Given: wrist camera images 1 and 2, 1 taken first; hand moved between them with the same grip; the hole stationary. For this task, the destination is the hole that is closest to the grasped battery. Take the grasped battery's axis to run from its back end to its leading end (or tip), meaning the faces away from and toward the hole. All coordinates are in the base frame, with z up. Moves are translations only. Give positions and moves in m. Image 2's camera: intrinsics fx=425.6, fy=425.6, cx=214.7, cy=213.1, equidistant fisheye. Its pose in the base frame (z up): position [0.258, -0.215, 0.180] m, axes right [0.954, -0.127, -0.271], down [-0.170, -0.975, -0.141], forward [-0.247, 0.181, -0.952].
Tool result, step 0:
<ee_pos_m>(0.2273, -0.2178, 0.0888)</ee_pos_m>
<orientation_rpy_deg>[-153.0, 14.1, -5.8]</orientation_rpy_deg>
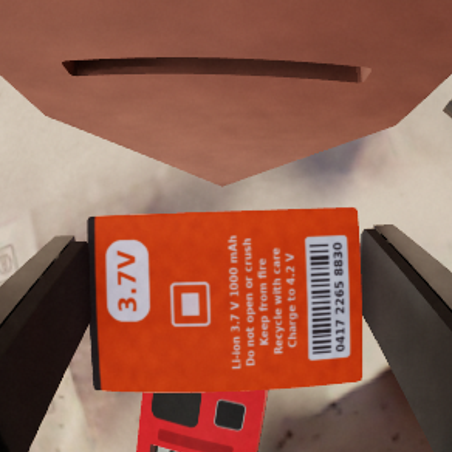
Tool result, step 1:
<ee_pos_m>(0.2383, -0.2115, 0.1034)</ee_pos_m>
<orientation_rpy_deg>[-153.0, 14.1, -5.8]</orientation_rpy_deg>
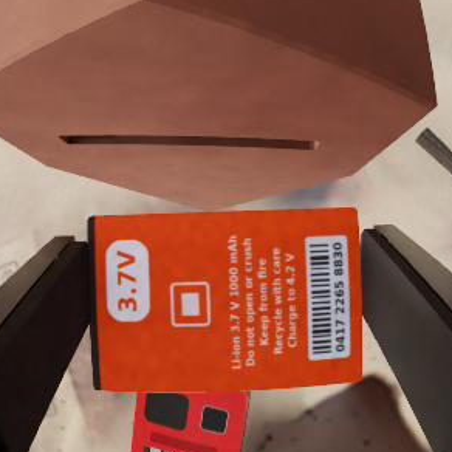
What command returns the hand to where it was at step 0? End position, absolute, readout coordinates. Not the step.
(0.2273, -0.2178, 0.0888)

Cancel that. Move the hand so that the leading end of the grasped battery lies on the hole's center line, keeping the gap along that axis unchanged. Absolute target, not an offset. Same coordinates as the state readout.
(0.2306, -0.2101, 0.1044)

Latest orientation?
[-153.0, 14.1, -5.8]
